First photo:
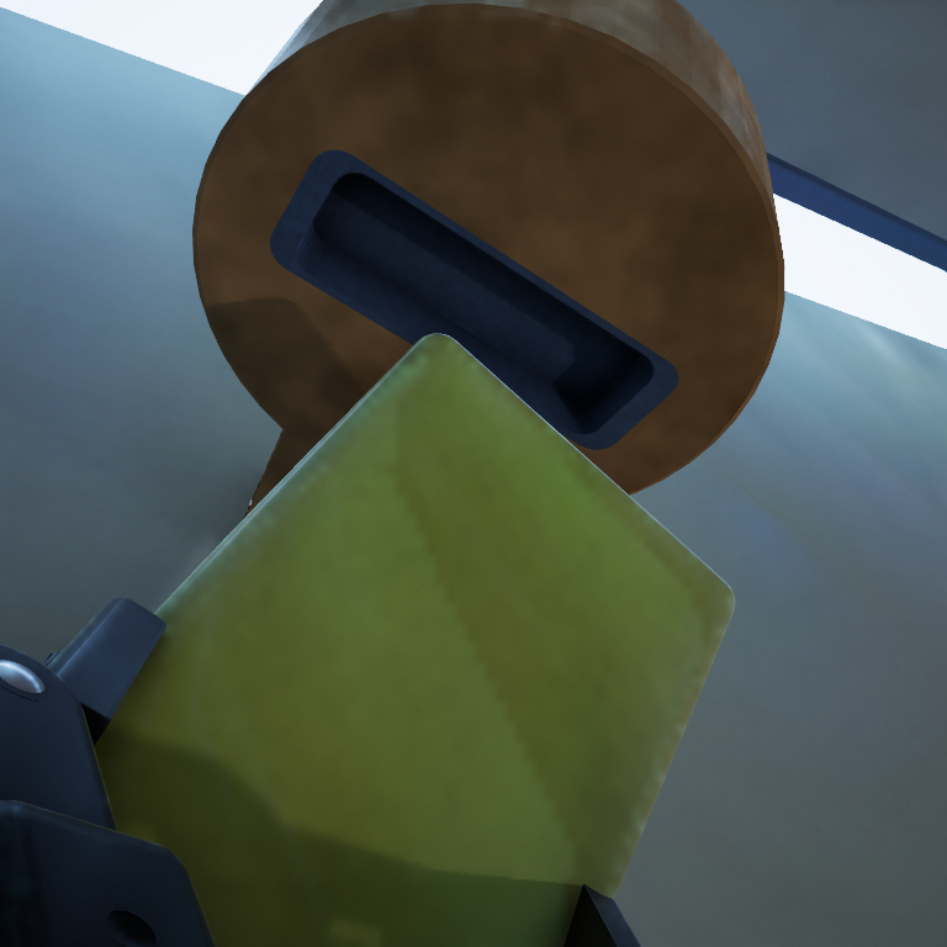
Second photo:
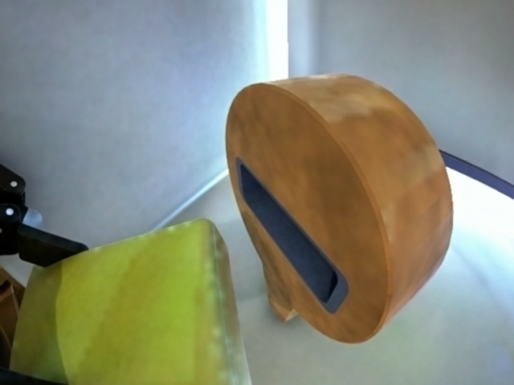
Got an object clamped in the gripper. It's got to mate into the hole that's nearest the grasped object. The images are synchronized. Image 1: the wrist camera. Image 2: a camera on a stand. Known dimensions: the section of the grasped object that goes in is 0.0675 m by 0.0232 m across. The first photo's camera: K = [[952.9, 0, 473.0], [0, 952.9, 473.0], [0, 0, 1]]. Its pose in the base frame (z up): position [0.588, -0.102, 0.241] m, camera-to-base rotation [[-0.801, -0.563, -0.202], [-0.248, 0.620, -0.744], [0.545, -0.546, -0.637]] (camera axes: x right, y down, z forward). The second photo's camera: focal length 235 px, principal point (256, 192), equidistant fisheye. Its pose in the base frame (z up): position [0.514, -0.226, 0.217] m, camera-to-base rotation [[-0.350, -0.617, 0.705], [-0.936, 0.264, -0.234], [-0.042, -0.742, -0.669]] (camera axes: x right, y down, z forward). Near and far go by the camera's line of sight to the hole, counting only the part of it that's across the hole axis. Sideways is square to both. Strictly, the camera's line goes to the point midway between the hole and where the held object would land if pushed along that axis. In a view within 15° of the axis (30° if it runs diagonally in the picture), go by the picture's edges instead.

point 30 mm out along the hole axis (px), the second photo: (207, 257)
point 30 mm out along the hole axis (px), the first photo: (453, 420)
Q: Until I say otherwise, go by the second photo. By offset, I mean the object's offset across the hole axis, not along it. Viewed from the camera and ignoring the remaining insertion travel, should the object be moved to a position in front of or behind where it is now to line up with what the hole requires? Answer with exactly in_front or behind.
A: behind
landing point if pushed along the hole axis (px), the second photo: (311, 267)
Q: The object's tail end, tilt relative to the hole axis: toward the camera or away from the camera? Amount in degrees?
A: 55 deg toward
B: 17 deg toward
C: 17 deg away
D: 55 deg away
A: C
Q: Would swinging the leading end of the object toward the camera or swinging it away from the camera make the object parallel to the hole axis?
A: away
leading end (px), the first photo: (561, 485)
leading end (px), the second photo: (231, 308)
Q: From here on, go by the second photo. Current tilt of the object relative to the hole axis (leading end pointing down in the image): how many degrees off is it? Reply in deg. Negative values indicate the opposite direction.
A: 10
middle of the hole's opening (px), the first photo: (478, 315)
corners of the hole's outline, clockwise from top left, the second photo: (239, 160), (340, 276), (325, 306), (243, 198)
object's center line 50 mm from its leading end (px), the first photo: (411, 712)
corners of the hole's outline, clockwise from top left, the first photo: (347, 162), (664, 368), (586, 441), (288, 261)
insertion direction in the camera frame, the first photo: [0.14, -0.69, 0.71]
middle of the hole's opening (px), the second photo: (278, 226)
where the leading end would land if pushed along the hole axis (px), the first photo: (573, 375)
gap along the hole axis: 30.4 mm
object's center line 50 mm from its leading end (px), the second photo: (110, 325)
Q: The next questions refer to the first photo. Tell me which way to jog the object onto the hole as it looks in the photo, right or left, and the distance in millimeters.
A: Left, 19.5 millimeters
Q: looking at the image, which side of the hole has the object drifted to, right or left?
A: right
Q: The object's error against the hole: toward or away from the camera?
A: Away
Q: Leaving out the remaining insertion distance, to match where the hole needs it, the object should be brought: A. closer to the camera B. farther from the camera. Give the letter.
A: A
